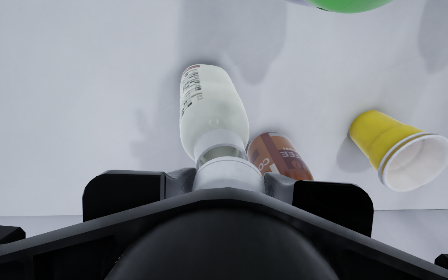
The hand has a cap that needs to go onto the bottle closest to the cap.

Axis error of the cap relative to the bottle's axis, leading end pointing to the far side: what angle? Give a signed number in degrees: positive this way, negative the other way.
6.1

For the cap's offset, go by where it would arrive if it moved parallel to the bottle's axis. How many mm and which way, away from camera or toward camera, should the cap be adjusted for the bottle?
3 mm away from the camera.

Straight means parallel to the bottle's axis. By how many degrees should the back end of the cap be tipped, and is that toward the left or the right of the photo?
10.5°, toward the right.

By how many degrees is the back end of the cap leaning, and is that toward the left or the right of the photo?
10.5°, toward the left.

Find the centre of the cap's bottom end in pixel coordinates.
(228, 186)

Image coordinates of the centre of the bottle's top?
(222, 165)

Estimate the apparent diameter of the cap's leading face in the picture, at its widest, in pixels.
70

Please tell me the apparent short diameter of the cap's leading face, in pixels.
56

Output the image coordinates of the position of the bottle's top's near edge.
(217, 143)

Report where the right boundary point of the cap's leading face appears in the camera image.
(264, 182)

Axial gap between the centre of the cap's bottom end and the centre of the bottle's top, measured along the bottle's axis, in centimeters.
2.3 cm

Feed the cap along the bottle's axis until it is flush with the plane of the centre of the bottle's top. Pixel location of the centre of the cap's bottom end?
(223, 162)
